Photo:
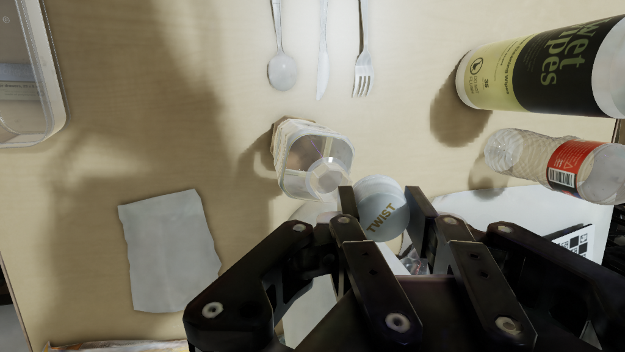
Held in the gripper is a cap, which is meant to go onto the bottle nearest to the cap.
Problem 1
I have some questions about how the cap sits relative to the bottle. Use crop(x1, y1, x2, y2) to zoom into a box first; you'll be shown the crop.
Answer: crop(280, 130, 430, 280)
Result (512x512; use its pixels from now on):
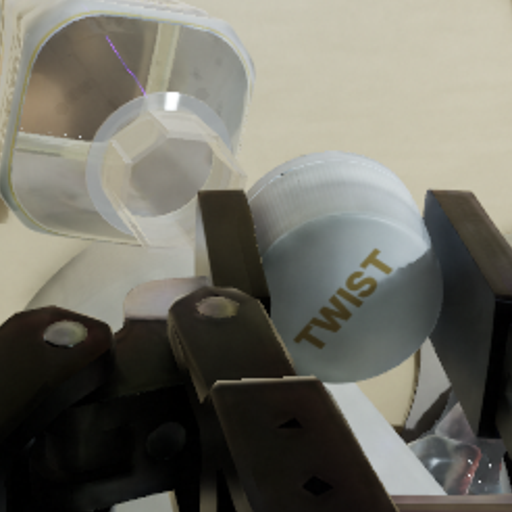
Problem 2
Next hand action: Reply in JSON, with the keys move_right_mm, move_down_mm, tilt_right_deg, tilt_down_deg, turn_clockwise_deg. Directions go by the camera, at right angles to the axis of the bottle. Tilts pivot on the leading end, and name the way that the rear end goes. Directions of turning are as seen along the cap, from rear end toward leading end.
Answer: {"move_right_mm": -15.6, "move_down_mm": 1.8, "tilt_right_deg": 11, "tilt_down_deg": -6, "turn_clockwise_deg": 0}
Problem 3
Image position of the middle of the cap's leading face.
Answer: (322, 238)
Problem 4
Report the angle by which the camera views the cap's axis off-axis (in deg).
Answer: 27.2°
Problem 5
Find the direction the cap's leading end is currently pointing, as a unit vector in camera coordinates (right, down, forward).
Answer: [0.02, -0.36, 0.93]
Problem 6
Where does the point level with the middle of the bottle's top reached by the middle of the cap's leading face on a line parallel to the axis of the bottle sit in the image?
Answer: (260, 182)
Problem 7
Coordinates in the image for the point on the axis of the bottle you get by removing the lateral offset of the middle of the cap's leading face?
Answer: (231, 254)
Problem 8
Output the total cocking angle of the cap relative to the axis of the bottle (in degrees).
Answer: 12.7°
